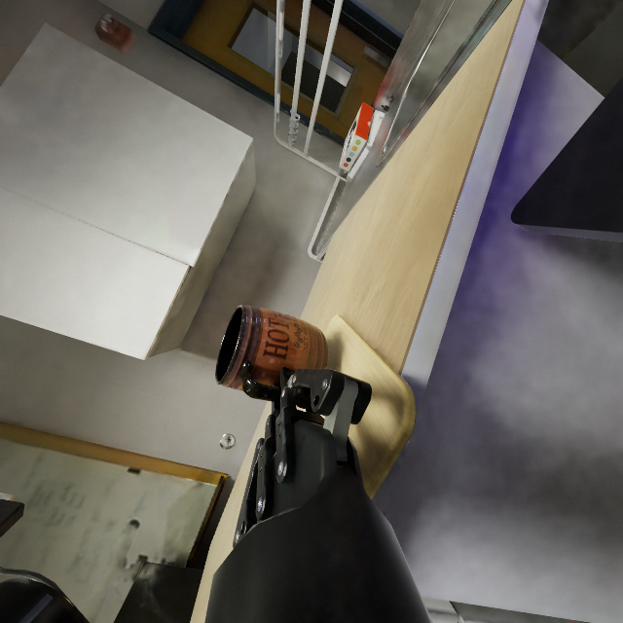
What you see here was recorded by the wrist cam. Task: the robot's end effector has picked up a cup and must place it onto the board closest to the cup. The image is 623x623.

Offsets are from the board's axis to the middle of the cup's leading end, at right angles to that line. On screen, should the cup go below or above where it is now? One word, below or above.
below

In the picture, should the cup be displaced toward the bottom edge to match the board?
Yes

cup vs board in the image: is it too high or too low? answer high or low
high

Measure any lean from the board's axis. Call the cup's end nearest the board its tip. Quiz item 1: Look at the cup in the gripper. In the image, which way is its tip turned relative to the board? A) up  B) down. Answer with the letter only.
A

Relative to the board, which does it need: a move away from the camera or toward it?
toward

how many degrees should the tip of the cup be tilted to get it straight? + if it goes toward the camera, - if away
+20°

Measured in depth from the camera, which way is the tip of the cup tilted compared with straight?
Away from the camera
